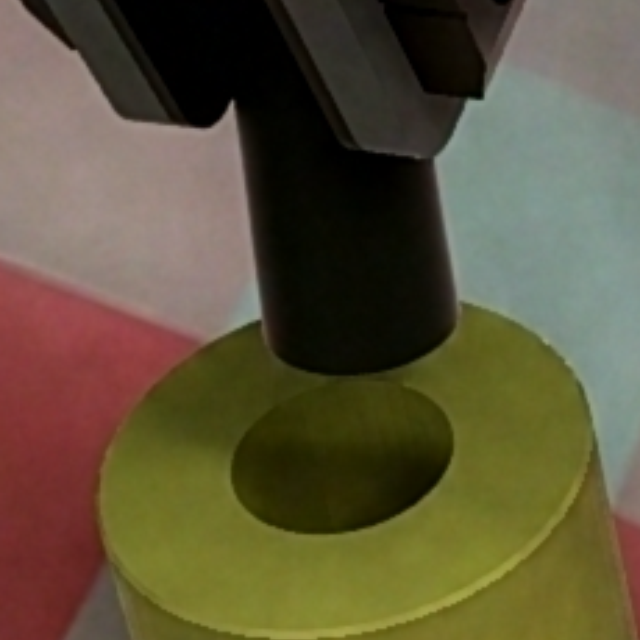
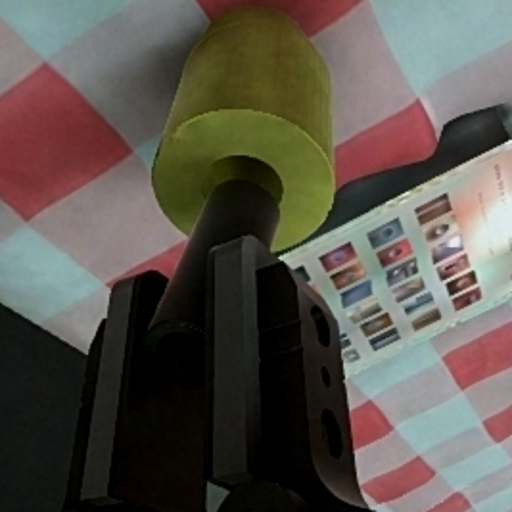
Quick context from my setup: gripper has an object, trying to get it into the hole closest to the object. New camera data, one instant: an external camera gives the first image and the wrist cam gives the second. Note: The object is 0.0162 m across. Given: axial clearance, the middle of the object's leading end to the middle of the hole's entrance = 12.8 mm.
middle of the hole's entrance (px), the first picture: [342, 456]
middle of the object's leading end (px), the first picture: [362, 327]
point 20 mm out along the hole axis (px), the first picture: [296, 275]
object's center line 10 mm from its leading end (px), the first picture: [346, 221]
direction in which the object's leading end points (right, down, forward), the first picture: [0.10, 0.85, 0.52]
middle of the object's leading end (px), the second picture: [242, 212]
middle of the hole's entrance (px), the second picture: [241, 188]
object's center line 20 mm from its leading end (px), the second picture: [220, 267]
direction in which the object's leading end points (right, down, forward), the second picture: [0.25, -0.45, 0.86]
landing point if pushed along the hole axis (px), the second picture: [248, 175]
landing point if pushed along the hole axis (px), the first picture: [390, 441]
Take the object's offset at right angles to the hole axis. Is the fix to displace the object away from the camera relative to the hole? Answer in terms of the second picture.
Yes
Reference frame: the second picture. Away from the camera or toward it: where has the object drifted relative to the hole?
Toward it
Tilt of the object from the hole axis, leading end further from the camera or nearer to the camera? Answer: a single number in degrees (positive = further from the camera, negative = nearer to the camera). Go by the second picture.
7
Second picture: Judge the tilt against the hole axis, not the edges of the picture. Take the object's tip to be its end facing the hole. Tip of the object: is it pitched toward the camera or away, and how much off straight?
Away, 7°
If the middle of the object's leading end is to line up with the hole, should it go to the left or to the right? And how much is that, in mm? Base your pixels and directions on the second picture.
1 mm left
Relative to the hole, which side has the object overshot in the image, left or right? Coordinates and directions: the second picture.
Right
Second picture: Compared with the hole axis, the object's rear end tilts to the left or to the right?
left
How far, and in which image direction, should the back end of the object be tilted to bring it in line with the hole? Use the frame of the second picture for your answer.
8° to the right
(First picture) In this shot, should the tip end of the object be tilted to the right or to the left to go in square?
It should be tilted to the right.
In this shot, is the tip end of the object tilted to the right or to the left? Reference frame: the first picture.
It's tilted to the left.
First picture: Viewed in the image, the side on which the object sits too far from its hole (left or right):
Right
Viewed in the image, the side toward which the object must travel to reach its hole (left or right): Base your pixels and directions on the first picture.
Left
